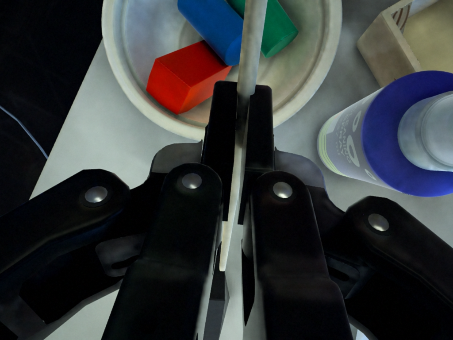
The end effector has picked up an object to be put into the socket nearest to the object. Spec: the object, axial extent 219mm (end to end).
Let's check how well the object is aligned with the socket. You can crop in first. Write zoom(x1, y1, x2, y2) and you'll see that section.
zoom(160, 190, 300, 330)
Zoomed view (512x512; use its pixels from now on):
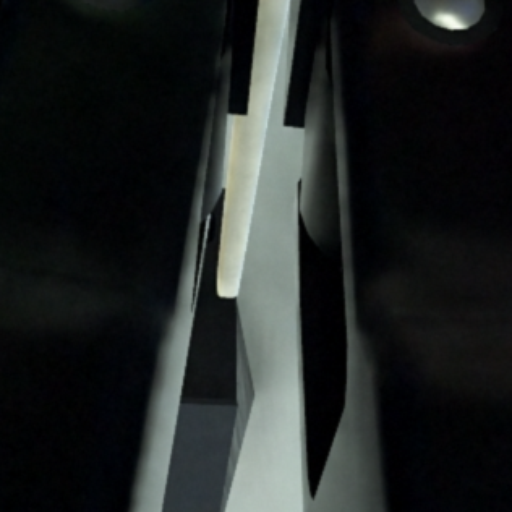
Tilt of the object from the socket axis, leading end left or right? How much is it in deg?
1 deg right
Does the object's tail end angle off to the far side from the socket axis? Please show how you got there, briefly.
If it were straight, the object would be seen about 38° from end-on
It's seen about 23° from end-on
Its tail end leans 38 - 23 = 15° to the near side, so its leading end points to the far side
Answer: No
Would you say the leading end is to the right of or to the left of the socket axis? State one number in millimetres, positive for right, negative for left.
5.6
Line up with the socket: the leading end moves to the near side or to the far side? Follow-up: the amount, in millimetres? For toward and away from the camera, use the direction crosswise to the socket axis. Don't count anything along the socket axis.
19.4 mm to the far side
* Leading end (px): x=228, y=280
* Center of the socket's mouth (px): x=199, y=226
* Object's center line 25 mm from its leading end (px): x=237, y=205
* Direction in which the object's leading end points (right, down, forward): [-0.06, 0.63, 0.78]
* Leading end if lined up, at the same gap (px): x=205, y=179
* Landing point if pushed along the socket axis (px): x=221, y=327
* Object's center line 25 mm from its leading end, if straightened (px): x=244, y=167
